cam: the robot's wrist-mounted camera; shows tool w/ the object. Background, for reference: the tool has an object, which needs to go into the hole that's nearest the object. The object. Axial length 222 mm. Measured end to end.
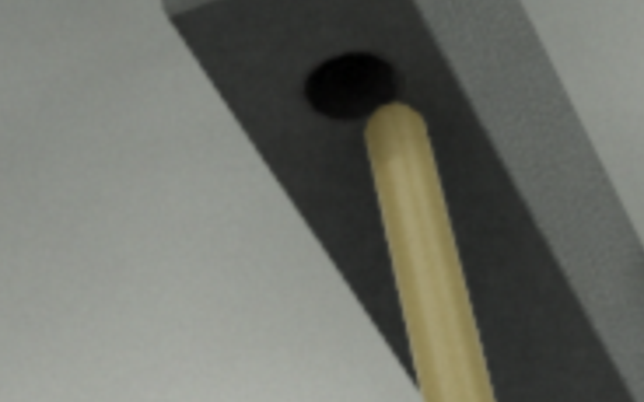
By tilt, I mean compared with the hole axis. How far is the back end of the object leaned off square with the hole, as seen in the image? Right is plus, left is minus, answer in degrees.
2°

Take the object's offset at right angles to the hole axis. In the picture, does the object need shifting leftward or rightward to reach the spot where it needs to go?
It needs shifting leftward.

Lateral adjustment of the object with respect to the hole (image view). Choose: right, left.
Left

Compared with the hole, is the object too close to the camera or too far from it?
Too far

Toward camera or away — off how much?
1.6 mm away from the camera.

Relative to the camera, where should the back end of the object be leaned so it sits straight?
Toward the camera

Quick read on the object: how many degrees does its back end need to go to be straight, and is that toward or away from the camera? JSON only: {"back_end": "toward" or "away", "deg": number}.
{"back_end": "toward", "deg": 8}
